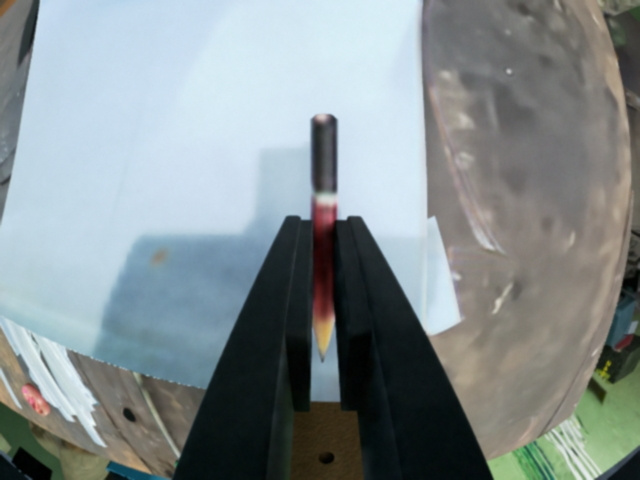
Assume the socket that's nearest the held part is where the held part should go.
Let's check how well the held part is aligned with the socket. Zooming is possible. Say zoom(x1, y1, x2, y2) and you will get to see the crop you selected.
zoom(240, 200, 520, 480)
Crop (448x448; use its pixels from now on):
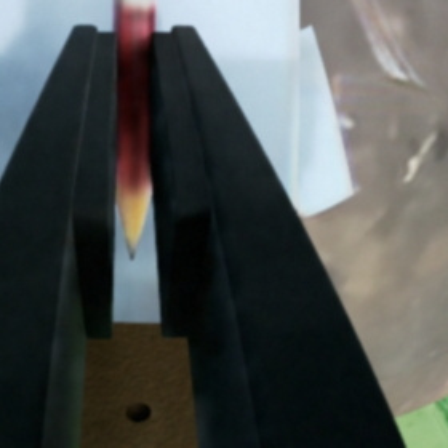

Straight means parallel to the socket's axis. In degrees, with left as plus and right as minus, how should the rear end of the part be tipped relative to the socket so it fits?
+5°

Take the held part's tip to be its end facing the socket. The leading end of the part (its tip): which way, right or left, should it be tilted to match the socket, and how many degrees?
Right, 5°

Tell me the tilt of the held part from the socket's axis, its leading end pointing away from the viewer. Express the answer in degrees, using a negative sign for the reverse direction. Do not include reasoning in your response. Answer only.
0

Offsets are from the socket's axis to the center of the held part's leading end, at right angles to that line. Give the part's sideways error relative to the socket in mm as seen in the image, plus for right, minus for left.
+2.3 mm

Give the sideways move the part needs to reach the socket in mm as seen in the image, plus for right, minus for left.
-2.3 mm

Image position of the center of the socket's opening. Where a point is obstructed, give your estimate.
(138, 412)

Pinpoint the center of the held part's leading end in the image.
(132, 259)

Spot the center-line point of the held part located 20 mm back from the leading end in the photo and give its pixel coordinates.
(133, 171)

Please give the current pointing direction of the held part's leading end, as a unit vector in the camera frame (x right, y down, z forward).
[-0.01, 0.98, 0.21]

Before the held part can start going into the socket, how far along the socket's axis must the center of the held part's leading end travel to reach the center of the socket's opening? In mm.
53.8 mm

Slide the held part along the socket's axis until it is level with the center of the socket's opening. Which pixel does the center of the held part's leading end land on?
(146, 406)

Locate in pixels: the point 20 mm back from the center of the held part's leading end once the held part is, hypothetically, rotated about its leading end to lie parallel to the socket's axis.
(124, 172)

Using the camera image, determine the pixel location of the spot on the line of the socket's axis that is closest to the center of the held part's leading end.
(120, 266)
